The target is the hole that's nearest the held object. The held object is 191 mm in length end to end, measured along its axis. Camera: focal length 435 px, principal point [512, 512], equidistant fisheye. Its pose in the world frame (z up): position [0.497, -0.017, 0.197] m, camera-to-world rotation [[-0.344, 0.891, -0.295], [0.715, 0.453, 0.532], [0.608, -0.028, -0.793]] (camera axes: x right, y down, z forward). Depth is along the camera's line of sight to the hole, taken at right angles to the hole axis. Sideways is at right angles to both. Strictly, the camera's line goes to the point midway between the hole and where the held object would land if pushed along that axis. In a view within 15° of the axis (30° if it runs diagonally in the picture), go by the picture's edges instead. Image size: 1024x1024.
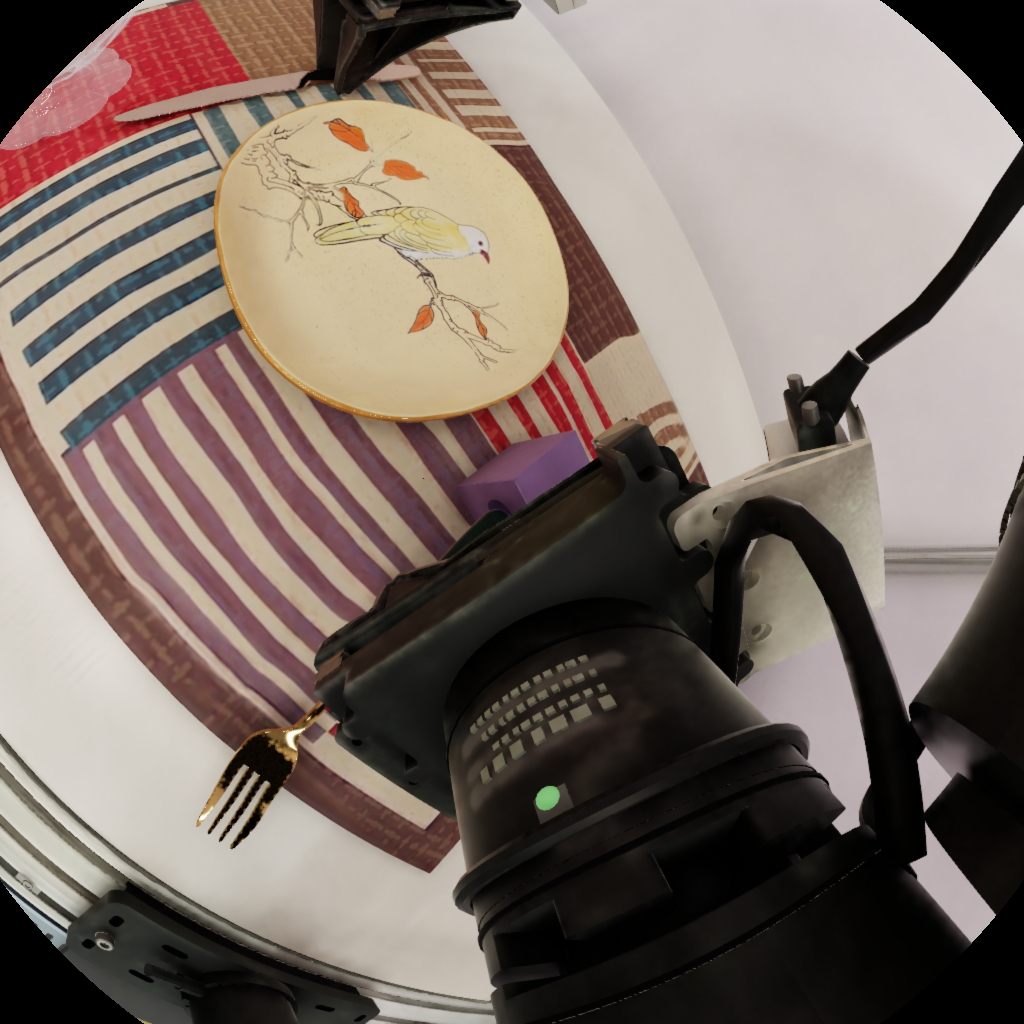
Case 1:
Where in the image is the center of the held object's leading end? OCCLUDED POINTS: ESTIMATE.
[506, 515]

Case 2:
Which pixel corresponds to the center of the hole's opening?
[503, 517]

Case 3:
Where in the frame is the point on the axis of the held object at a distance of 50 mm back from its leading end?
[432, 591]

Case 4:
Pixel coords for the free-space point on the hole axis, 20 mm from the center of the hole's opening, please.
[474, 542]

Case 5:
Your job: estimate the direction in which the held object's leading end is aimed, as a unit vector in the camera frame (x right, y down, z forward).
[0.61, -0.64, 0.46]

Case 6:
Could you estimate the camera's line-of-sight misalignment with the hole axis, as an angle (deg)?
60°

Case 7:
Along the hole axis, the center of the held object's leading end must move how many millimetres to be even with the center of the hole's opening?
1.6 mm

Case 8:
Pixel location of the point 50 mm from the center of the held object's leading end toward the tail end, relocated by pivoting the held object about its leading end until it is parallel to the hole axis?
[427, 583]

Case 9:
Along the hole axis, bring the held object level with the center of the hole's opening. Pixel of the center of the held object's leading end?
[508, 513]

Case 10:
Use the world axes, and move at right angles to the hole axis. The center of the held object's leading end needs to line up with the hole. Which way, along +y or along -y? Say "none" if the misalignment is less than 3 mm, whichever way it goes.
none

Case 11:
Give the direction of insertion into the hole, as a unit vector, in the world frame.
[-0.88, 0.48, 0.00]

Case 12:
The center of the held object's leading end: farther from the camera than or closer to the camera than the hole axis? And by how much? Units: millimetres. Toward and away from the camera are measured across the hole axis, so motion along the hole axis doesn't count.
closer, 6.7 mm

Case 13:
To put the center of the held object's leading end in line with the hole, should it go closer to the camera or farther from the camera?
farther

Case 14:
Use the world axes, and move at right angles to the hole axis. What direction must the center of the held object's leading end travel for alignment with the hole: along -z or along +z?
-z

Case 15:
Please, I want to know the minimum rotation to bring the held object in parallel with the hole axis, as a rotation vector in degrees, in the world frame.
[-1, -1, -5]

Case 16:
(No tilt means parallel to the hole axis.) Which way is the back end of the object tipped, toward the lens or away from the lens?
Away from the lens

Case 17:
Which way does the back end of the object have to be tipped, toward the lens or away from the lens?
Toward the lens

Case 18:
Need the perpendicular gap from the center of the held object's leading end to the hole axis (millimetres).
6.7 mm
